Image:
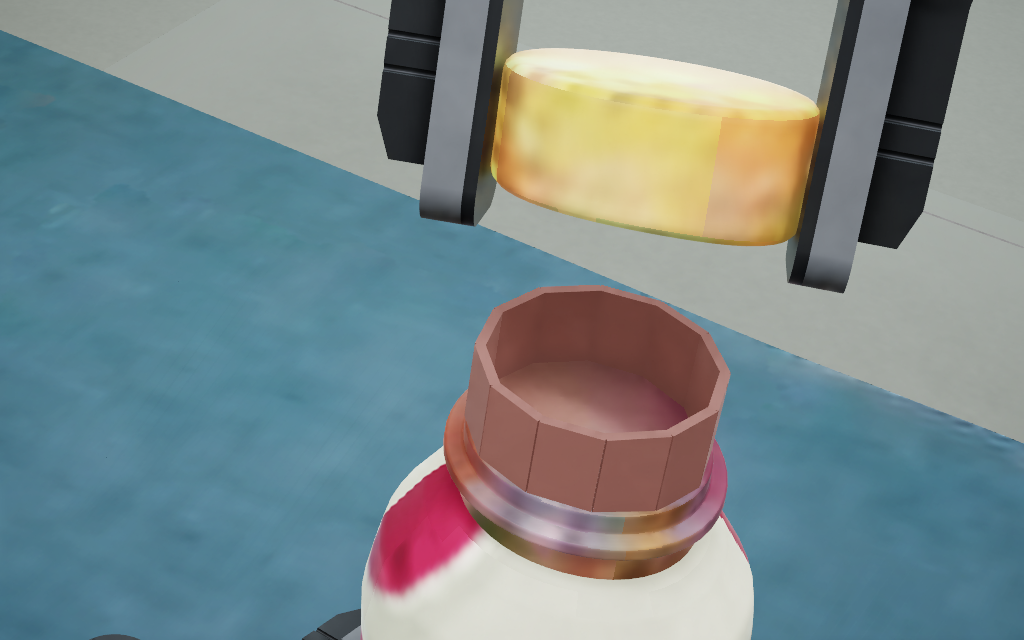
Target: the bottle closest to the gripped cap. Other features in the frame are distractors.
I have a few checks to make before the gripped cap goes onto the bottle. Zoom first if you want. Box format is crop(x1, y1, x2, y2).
crop(390, 30, 940, 580)
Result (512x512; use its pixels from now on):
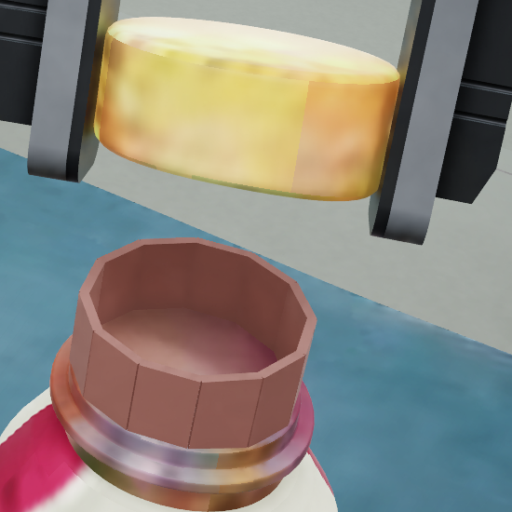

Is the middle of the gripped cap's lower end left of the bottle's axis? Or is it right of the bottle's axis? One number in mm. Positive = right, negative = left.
2

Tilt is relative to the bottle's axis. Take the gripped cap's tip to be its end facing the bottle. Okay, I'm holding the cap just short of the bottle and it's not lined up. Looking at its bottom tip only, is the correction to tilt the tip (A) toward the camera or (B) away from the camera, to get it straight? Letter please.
B

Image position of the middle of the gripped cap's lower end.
[237, 164]

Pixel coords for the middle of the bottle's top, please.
[198, 305]

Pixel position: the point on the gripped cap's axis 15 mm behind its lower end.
[256, 53]

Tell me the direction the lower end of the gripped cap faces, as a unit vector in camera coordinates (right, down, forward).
[-0.14, 0.94, 0.30]

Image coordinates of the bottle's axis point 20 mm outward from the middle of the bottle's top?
[220, 185]

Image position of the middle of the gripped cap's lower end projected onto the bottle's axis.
[222, 170]

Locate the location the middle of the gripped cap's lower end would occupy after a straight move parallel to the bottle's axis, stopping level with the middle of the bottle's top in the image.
[212, 299]
